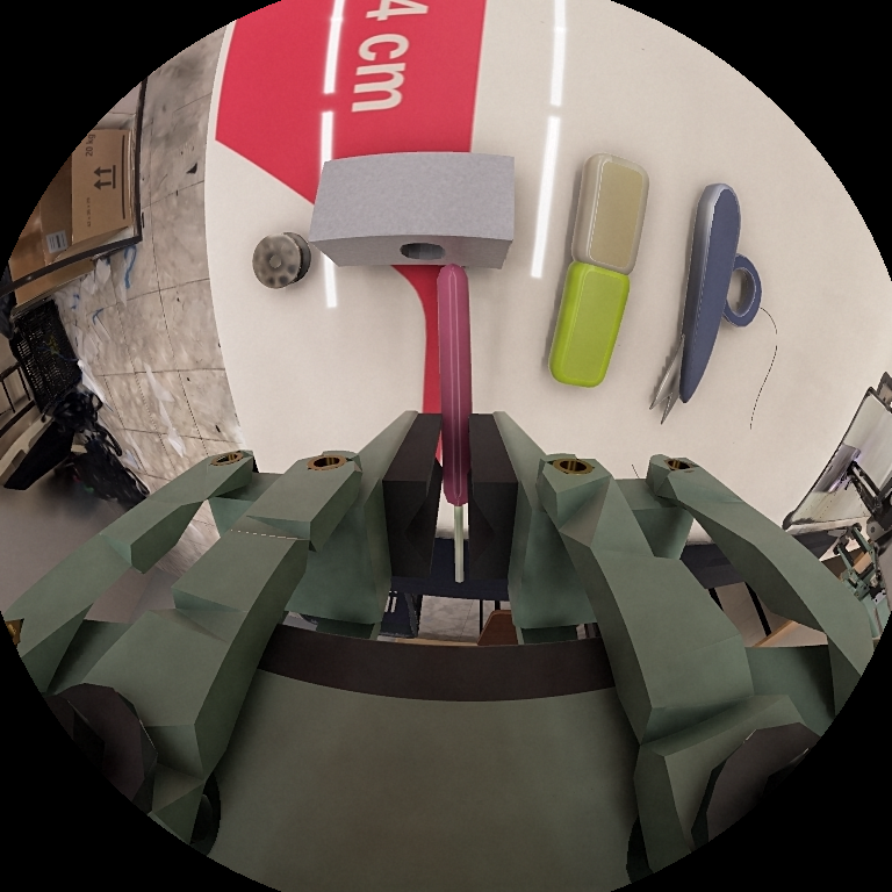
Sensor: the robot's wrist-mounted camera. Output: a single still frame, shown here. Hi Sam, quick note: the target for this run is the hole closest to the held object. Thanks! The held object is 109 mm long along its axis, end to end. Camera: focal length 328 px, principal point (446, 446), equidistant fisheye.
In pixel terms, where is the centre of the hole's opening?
(422, 251)
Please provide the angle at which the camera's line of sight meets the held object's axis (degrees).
68.4°
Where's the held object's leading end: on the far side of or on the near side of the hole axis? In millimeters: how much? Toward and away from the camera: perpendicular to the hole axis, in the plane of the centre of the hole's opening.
Near side, 4 mm
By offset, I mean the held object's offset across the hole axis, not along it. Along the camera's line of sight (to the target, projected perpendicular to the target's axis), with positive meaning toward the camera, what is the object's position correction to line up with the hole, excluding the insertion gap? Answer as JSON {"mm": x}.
{"mm": -4}
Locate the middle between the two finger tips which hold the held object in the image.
(455, 448)
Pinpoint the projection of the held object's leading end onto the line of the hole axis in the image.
(421, 267)
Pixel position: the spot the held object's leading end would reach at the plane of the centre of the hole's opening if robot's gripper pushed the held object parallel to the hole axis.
(453, 249)
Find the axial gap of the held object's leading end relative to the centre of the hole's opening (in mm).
6 mm
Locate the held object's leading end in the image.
(452, 264)
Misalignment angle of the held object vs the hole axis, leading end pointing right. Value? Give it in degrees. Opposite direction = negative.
-5.1
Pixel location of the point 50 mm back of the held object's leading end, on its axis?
(456, 417)
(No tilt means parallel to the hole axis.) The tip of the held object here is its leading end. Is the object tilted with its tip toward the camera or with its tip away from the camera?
It's tilted 1.7° with its tip away from the camera.
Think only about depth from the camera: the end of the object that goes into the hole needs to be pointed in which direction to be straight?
Toward the camera
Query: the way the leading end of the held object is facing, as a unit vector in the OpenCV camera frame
[-0.03, -0.98, -0.17]
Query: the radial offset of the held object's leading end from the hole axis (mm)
11 mm
